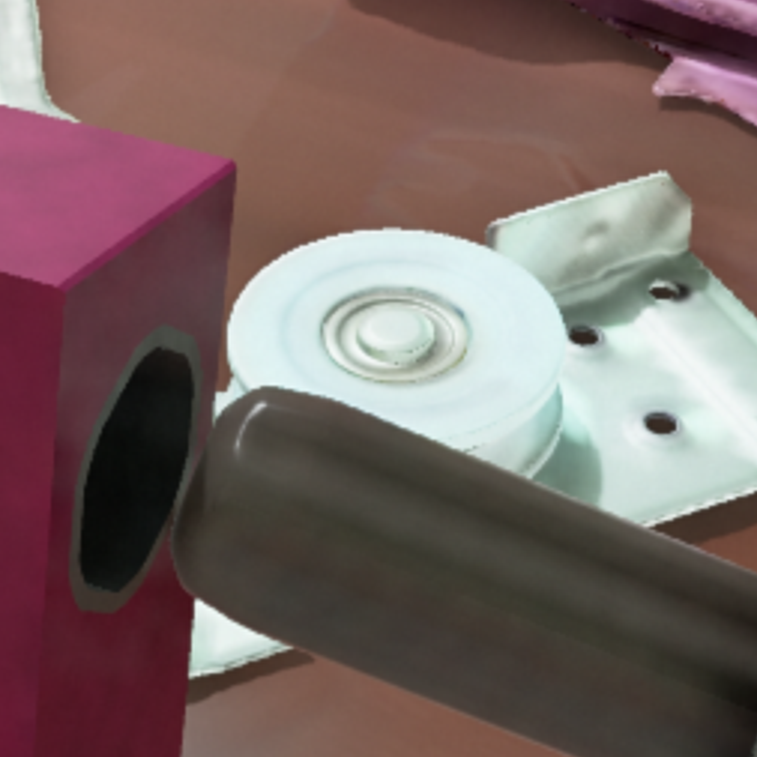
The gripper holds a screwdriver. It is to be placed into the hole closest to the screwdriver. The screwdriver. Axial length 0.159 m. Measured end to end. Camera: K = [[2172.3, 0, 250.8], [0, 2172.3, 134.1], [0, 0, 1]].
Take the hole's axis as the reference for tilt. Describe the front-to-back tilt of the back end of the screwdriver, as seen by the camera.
Leaning away from the camera
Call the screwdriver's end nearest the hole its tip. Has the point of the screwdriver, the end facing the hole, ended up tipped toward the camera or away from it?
Toward the camera
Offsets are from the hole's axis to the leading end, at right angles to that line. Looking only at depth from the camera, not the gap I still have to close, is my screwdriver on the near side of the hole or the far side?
It's on the near side.
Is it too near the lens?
Yes
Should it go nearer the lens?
No
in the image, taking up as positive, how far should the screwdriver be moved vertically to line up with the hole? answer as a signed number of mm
-0.9 mm
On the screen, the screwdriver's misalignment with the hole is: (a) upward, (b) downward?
(a) upward
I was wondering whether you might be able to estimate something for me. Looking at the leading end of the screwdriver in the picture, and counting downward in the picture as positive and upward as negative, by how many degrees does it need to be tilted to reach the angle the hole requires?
+5°
